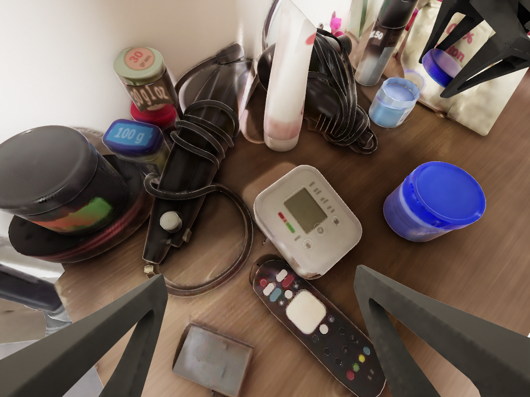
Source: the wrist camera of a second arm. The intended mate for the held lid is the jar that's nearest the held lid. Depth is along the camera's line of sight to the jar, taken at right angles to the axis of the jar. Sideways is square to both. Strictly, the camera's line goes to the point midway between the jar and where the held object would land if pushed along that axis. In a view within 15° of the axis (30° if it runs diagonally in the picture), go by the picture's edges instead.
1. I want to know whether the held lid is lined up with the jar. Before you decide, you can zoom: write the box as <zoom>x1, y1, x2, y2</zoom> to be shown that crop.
<zoom>360, 40, 500, 180</zoom>
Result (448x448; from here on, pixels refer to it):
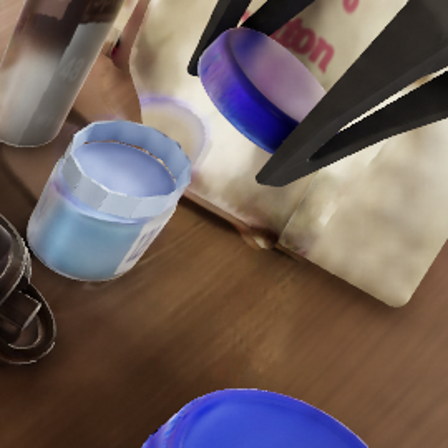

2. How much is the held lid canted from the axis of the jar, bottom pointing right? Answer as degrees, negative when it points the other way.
-16

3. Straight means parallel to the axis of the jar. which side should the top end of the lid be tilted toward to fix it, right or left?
left

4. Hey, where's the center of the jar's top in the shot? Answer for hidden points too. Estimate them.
(131, 158)

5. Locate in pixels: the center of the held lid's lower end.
(252, 108)

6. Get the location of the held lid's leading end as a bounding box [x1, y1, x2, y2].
[195, 57, 309, 163]

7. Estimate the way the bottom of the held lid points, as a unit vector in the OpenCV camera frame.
[-0.33, 0.41, 0.85]

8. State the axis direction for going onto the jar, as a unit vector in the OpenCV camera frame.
[-0.01, 0.46, 0.89]

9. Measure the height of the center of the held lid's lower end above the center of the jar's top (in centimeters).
3.48 cm

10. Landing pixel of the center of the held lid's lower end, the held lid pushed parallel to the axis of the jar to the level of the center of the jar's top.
(199, 181)
